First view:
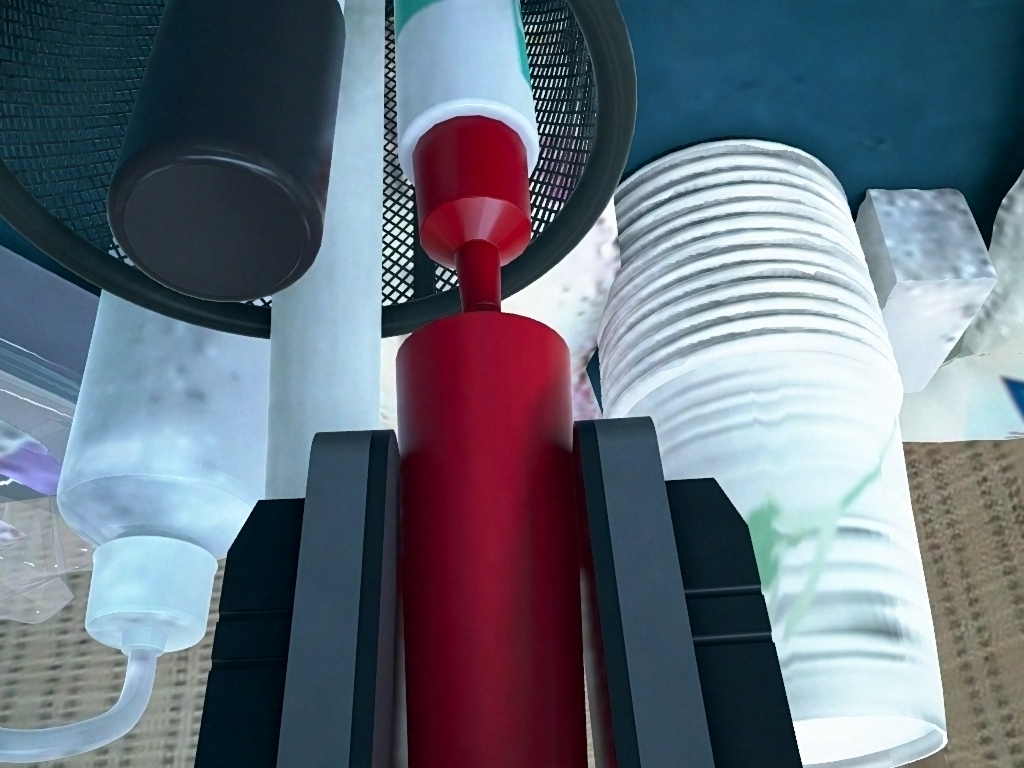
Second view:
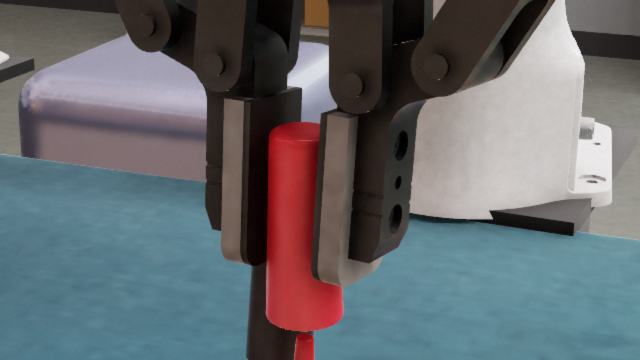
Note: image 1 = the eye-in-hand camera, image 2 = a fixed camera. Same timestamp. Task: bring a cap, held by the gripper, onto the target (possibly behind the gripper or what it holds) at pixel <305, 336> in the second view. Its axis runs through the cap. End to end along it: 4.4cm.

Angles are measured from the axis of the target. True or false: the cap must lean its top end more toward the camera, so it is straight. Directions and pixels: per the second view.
False
